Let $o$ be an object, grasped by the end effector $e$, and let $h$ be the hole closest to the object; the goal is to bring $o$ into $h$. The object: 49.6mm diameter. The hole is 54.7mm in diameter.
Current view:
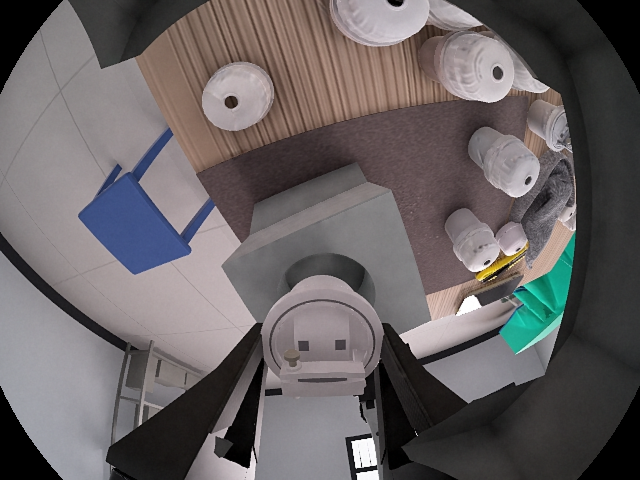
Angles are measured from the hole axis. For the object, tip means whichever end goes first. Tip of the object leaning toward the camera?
No

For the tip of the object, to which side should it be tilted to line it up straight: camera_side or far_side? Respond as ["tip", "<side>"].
["tip", "camera_side"]

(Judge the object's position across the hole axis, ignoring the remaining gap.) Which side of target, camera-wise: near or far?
Far.

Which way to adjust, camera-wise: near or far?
Near.

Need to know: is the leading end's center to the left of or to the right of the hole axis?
Left

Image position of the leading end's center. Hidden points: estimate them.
[322, 309]

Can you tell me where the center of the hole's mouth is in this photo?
[326, 299]

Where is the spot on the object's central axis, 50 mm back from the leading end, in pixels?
[322, 365]

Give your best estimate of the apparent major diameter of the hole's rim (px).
99 px

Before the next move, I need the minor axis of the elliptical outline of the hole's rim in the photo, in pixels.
84 px

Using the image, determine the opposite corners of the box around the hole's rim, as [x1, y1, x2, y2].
[276, 253, 375, 337]

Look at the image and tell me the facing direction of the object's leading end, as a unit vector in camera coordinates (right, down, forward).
[0.01, -0.12, 0.99]

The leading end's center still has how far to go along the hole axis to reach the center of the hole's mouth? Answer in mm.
4.9 mm

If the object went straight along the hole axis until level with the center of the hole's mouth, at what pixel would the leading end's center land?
[322, 304]

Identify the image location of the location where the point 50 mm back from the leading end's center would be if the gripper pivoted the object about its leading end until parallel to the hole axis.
[323, 381]

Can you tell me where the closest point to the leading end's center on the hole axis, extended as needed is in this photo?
[326, 304]

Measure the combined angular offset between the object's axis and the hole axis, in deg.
10 deg
